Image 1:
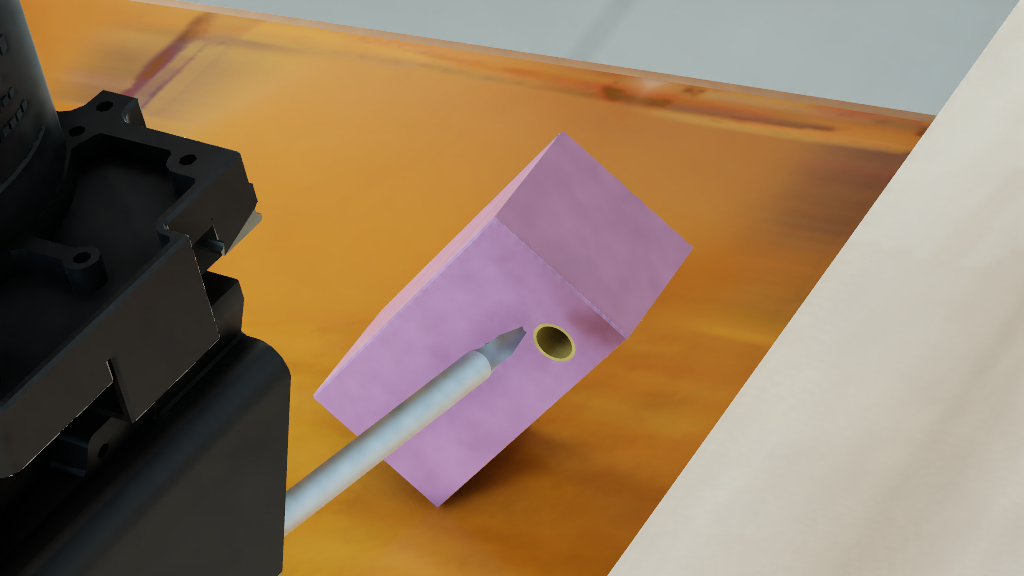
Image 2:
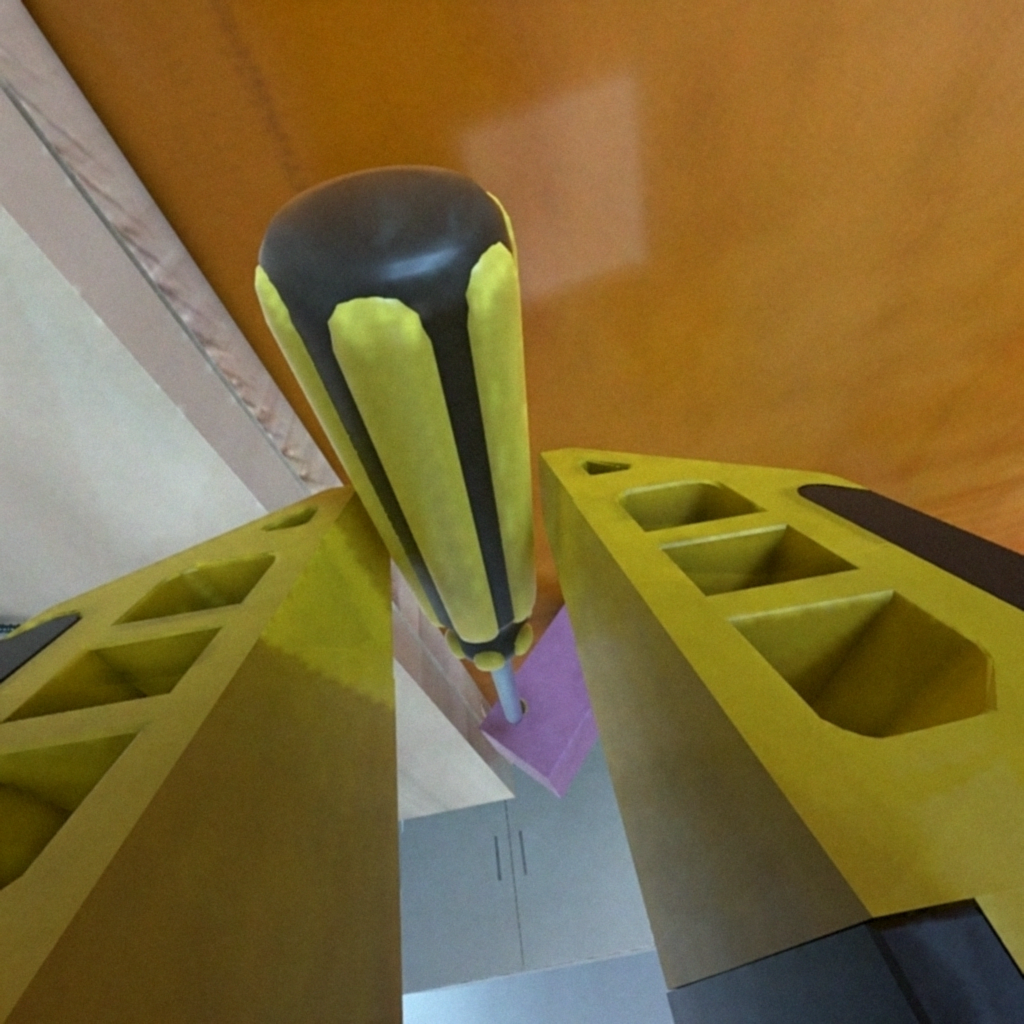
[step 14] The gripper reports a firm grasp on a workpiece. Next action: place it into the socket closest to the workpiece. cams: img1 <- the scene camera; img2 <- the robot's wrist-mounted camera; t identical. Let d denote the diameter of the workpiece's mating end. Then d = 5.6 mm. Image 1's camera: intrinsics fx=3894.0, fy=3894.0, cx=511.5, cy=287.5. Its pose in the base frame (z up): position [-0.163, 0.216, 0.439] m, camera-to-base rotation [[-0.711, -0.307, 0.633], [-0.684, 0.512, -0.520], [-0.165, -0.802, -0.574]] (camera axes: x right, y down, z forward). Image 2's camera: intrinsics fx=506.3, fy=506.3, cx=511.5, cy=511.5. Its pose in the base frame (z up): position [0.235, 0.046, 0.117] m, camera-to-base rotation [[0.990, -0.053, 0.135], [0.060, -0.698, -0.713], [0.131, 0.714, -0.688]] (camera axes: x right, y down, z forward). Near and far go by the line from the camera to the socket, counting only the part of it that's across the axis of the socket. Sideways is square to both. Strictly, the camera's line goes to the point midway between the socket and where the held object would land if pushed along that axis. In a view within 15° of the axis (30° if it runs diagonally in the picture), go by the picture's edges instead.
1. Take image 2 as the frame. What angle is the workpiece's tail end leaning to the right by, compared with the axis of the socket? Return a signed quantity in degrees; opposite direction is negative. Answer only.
9.1
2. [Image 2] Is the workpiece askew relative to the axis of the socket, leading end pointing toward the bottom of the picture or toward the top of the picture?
up
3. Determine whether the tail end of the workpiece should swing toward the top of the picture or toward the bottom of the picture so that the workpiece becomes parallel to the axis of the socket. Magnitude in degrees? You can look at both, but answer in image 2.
6.5° up
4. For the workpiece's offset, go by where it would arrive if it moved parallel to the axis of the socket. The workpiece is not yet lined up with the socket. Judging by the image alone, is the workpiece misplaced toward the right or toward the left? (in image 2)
Toward the right
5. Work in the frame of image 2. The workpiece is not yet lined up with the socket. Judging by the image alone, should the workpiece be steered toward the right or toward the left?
Toward the left
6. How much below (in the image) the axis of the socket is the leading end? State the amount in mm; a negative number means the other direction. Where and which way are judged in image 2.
8
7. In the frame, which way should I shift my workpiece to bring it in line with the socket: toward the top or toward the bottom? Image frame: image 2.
top
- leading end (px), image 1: (522, 330)
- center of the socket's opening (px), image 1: (554, 342)
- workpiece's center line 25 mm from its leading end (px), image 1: (435, 397)
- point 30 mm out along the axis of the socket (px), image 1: (476, 447)
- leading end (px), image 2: (516, 723)
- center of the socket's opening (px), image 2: (516, 708)
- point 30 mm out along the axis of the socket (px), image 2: (495, 673)
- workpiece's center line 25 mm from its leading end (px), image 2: (511, 703)
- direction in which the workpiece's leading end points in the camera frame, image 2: [0.07, 0.58, 0.81]
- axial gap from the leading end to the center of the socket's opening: 8 mm
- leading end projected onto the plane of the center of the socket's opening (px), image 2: (521, 731)
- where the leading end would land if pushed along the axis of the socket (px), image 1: (543, 303)
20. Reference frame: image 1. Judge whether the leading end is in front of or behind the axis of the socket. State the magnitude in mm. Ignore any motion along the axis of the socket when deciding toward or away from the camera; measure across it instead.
6 mm in front
